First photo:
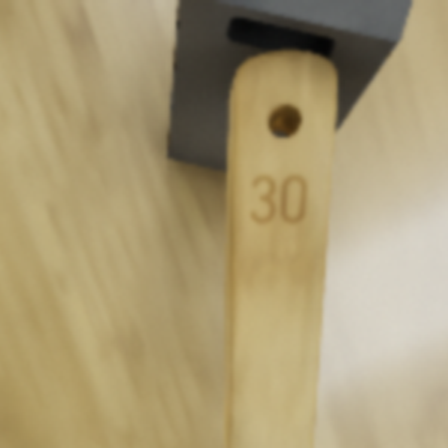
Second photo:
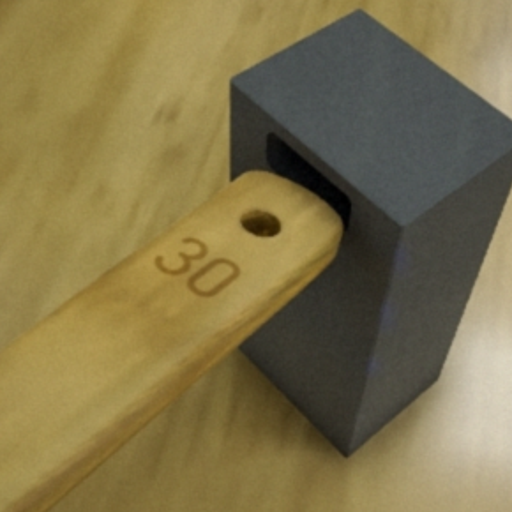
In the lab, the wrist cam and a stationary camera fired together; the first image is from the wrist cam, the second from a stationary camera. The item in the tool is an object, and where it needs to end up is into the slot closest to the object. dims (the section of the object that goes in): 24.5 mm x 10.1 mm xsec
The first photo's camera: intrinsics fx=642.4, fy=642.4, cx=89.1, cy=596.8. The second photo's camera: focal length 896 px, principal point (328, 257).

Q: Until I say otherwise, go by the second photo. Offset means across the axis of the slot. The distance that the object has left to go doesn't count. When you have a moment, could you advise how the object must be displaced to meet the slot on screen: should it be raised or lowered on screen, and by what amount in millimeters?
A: Raised, 3.5 mm
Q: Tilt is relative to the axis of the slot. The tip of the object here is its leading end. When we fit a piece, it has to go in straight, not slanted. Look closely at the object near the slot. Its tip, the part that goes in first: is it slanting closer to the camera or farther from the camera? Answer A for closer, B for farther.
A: B
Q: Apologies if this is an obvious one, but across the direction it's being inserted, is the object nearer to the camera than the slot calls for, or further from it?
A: further
